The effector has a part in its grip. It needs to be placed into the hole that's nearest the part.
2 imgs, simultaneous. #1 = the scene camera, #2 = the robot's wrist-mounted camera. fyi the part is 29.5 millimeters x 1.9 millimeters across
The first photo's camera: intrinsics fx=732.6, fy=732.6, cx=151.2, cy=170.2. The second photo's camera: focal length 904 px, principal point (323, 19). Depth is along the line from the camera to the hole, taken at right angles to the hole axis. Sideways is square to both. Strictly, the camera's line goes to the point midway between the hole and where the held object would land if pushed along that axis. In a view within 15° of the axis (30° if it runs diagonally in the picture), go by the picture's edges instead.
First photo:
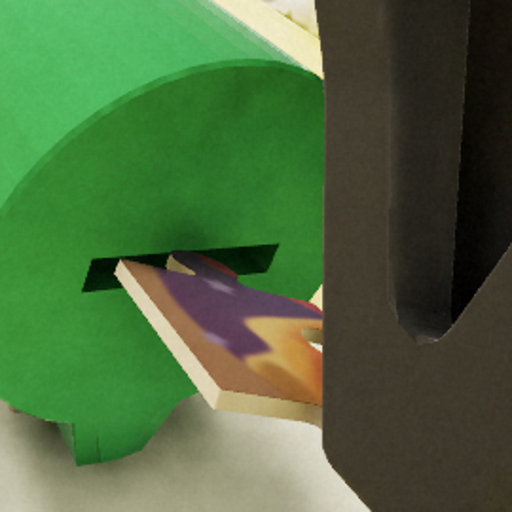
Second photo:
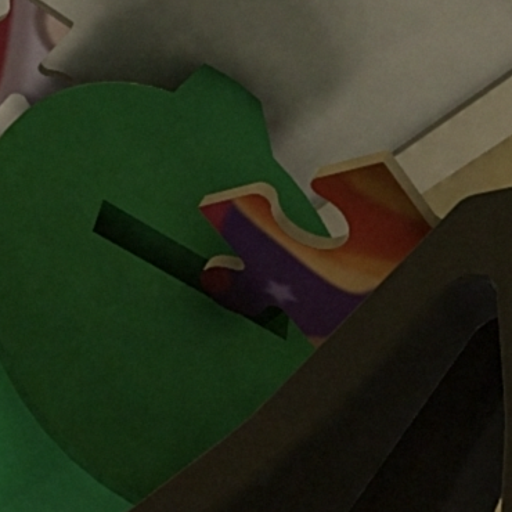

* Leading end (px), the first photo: (188, 257)
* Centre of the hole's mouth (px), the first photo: (187, 266)
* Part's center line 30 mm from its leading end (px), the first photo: (297, 365)
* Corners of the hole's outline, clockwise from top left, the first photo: (91, 258), (280, 243), (266, 272), (81, 292)
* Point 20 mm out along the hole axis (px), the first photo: (265, 365)
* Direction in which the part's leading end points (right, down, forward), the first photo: [-0.33, -0.27, 0.90]
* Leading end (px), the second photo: (211, 289)
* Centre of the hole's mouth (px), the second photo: (197, 271)
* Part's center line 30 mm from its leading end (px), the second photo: (385, 261)
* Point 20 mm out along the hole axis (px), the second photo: (288, 199)
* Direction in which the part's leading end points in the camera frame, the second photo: [-0.76, 0.29, 0.58]
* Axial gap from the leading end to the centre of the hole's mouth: 1.5 mm
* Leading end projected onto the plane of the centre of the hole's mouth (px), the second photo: (204, 294)
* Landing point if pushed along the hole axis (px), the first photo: (183, 251)
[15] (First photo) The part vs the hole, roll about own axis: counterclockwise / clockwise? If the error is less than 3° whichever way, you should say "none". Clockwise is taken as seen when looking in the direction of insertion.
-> Clockwise
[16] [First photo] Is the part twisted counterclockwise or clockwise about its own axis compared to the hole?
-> Clockwise
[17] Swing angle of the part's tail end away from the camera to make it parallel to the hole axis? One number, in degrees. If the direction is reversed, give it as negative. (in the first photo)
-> 20
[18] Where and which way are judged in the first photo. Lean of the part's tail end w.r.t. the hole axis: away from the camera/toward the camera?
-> Toward
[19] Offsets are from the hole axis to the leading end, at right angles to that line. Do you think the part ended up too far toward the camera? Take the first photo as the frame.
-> Yes
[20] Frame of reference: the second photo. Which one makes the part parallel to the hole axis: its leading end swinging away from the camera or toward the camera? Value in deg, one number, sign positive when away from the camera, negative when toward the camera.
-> -7
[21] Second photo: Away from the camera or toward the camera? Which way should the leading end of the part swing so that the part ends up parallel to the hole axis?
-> Toward
